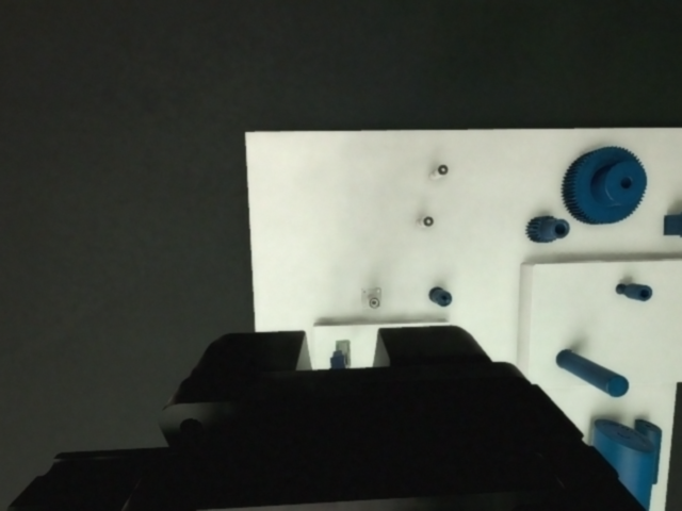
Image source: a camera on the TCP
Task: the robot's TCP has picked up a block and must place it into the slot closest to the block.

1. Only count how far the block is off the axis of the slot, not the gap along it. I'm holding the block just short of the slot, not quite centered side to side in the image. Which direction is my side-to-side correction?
Rightward.
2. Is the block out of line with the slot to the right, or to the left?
left
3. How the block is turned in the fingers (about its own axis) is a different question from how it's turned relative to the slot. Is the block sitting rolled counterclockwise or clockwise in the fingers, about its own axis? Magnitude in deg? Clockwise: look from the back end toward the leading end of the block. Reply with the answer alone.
8° counterclockwise
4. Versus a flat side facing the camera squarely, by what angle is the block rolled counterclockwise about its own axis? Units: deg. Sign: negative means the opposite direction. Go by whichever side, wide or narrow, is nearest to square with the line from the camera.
+8
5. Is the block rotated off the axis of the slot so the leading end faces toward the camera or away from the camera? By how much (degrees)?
1° away
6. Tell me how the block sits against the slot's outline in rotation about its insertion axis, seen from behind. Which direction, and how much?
Counterclockwise, 9 degrees
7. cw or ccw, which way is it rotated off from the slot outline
ccw
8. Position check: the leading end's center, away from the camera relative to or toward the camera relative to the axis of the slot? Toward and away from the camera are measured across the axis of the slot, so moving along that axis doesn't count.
Toward
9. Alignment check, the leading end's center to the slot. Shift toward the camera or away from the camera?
Away
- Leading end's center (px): [339, 363]
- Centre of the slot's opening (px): [343, 353]
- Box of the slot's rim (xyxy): [338, 342, 347, 365]
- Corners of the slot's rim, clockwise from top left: [338, 342], [347, 342], [347, 364], [339, 365]
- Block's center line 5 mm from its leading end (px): [339, 367]
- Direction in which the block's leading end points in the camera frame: [-0.02, -0.06, 1.00]
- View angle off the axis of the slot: 28°
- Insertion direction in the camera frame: [-0.03, -0.08, 1.00]
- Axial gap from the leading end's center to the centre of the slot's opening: 29.8 mm
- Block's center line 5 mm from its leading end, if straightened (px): [339, 367]
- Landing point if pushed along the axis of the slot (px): [338, 343]
